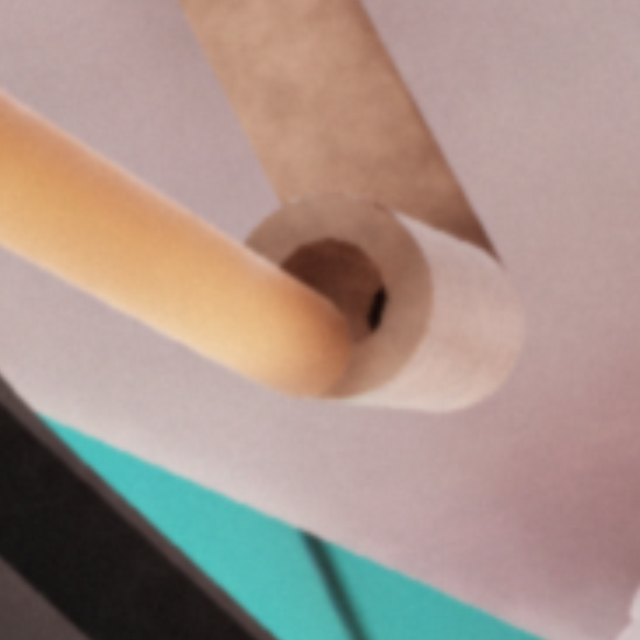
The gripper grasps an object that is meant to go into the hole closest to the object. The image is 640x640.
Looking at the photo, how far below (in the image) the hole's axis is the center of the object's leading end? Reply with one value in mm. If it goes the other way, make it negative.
4
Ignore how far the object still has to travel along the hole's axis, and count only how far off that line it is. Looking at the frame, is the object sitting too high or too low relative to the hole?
Too low
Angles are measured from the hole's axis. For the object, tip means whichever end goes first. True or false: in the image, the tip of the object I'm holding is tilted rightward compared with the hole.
True
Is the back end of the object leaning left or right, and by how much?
Left, 7°
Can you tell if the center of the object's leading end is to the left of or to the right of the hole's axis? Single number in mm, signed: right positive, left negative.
-1
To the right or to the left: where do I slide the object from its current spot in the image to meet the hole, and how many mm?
To the right, 1 mm
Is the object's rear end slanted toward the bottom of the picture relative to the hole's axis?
No
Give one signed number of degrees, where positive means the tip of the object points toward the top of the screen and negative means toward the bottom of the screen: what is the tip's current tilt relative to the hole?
-8
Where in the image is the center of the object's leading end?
[305, 348]
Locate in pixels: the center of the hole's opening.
[328, 296]
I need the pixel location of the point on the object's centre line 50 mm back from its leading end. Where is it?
[22, 181]
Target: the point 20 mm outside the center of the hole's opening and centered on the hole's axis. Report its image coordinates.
[267, 281]
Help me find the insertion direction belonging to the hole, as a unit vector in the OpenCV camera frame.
[0.29, 0.10, 0.95]
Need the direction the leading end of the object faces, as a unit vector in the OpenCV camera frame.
[0.39, 0.25, 0.89]
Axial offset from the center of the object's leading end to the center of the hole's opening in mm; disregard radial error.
Can't tell exactly when looking along the axis: probably 0 to 9 mm. A side view would help.
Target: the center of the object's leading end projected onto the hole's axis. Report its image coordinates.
[324, 295]
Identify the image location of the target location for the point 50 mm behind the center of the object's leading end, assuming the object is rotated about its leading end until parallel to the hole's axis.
[121, 317]
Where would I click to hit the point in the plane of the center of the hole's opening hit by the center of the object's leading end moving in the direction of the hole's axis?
[309, 349]
